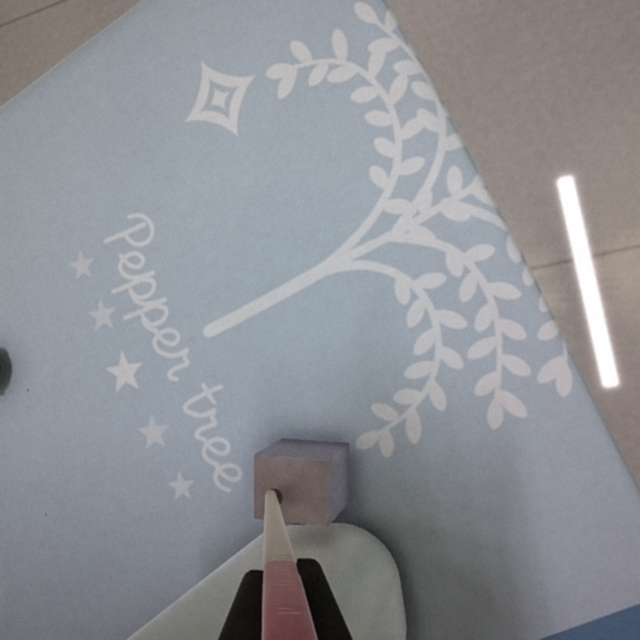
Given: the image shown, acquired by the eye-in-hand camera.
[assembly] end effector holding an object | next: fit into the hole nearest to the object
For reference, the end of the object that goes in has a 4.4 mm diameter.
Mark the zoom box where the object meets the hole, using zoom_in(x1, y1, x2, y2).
zoom_in(220, 450, 320, 550)
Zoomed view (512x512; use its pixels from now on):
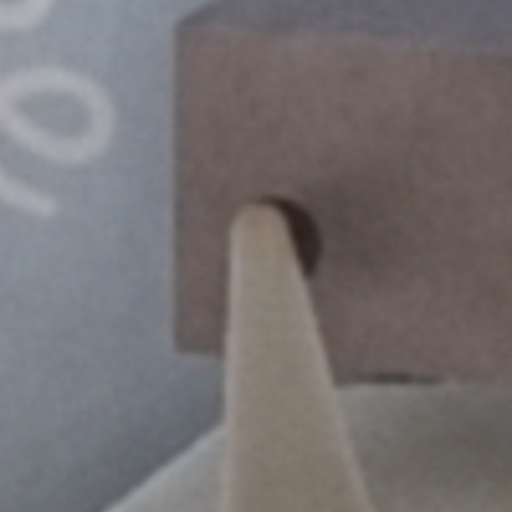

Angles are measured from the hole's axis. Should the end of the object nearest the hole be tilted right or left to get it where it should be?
right

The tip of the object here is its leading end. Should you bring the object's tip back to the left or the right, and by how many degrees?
The right, 21°

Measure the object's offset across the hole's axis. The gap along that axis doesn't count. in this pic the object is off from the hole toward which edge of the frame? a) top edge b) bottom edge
a

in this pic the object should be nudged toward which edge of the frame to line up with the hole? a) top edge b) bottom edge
b

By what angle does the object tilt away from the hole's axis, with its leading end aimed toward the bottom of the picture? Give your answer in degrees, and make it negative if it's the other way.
12

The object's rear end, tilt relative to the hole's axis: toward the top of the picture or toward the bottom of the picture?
Up
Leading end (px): (260, 231)
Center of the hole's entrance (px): (278, 242)
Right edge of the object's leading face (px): (288, 233)
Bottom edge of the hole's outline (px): (278, 287)
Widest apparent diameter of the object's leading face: 59 px
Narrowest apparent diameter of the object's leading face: 56 px
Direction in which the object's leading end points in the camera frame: [-0.08, 0.17, 0.98]
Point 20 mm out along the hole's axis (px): (177, 323)
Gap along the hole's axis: 3.8 mm
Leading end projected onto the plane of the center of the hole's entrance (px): (278, 217)
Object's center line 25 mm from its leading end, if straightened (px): (126, 336)
